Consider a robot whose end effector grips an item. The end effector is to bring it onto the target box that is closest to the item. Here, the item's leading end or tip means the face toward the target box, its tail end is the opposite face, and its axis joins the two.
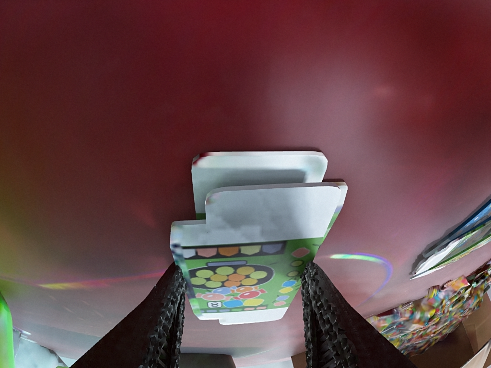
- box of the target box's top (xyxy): [191, 154, 347, 301]
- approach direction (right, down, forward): [-0.13, -0.71, 0.70]
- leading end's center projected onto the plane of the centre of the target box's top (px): (242, 265)

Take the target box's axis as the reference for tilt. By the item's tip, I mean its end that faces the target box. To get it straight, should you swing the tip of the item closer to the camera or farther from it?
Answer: closer

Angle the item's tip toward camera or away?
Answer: toward

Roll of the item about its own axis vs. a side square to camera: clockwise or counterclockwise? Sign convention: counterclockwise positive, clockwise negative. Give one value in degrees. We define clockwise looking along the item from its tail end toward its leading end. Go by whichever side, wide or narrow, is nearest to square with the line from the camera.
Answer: -6
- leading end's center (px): (245, 283)

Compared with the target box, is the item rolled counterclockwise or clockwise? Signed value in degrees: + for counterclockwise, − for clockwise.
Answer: 1

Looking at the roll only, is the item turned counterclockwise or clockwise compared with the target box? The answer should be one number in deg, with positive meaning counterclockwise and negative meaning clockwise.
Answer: 1
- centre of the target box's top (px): (262, 258)

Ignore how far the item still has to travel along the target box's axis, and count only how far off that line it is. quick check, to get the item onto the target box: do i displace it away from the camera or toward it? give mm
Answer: toward the camera, 5.0 mm

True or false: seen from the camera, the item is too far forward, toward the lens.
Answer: False
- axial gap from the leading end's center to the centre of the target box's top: 10.5 mm
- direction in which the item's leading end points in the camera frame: [-0.12, -0.66, 0.74]
